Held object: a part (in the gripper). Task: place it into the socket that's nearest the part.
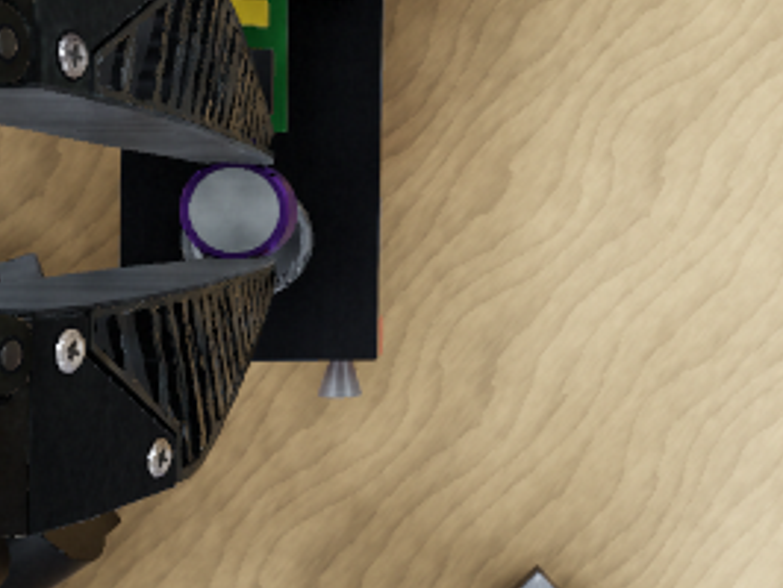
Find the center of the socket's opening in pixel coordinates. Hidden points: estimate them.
(245, 238)
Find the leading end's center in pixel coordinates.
(245, 210)
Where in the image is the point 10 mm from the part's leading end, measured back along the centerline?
(234, 210)
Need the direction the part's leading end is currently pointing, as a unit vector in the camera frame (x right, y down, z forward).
[-0.18, -0.01, 0.98]
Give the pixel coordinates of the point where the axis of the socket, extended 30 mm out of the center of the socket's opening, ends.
(208, 240)
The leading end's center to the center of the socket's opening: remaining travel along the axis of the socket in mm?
Unclear from nearly end-on: probably 0 to 20 mm. A side view would settle it.
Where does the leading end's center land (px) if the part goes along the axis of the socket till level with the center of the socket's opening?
(257, 211)
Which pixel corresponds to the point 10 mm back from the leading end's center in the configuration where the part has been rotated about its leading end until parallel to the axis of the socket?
(234, 210)
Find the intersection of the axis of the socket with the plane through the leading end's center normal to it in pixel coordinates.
(232, 239)
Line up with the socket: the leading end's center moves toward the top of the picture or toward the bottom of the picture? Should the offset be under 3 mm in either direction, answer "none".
down
